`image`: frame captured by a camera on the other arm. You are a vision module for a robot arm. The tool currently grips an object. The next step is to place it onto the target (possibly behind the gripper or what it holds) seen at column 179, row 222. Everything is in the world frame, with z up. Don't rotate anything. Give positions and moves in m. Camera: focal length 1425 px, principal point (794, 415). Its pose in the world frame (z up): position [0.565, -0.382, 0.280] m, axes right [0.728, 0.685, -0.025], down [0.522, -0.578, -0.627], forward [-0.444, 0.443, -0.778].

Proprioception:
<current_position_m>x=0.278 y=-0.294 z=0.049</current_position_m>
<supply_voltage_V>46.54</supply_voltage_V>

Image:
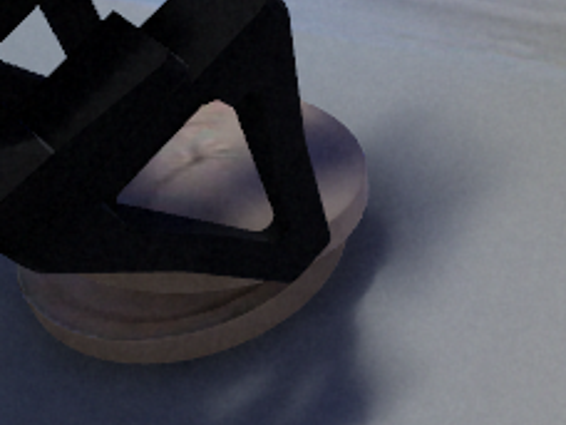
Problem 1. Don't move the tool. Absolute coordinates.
x=0.278 y=-0.294 z=0.049
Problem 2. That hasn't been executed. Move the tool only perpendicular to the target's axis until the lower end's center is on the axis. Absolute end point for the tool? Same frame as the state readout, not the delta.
x=0.271 y=-0.299 z=0.049
